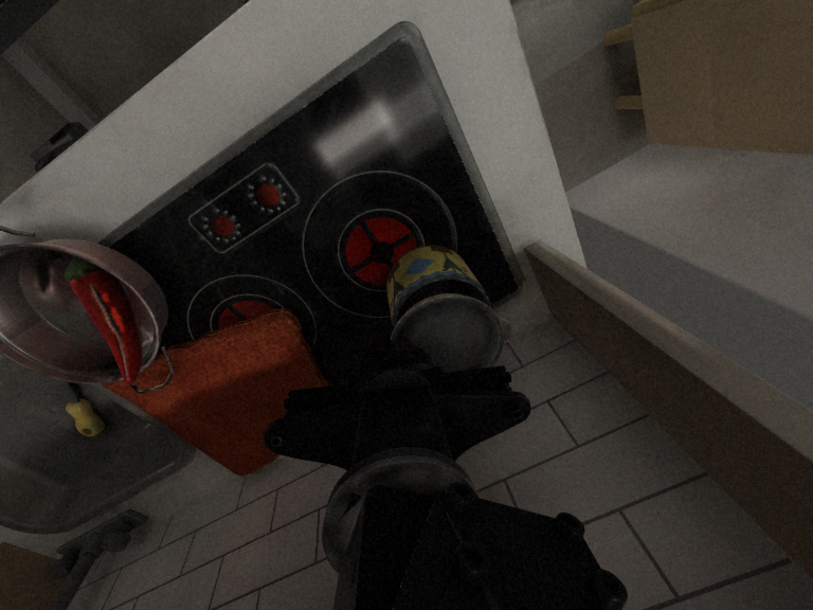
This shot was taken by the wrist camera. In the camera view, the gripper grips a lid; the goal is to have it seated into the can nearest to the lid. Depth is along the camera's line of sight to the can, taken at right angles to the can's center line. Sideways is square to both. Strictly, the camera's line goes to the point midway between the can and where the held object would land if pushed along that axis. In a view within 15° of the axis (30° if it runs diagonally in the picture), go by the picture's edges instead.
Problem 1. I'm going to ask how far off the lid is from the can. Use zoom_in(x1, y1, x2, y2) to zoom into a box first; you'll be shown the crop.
zoom_in(320, 280, 510, 470)
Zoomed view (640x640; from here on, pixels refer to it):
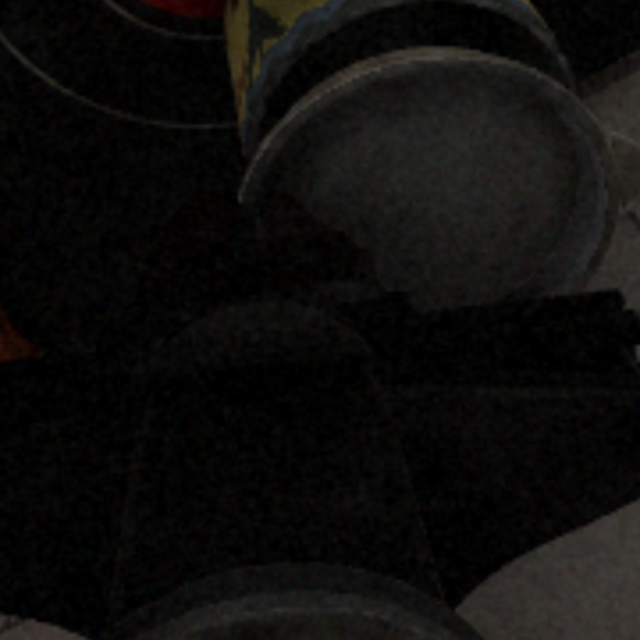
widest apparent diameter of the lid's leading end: 334 px
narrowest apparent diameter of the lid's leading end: 267 px
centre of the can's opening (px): (416, 145)
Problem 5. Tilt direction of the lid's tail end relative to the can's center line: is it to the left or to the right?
left
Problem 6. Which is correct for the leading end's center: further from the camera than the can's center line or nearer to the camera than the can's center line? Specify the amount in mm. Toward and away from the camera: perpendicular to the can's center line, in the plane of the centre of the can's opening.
further, 0.4 mm
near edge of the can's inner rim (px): (365, 14)
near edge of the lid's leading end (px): (365, 58)
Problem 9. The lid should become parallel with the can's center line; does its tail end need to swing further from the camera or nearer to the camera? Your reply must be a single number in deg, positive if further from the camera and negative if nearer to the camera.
+1
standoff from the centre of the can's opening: 12.7 mm
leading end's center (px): (419, 192)
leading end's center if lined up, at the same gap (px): (432, 185)
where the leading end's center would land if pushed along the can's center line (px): (403, 152)
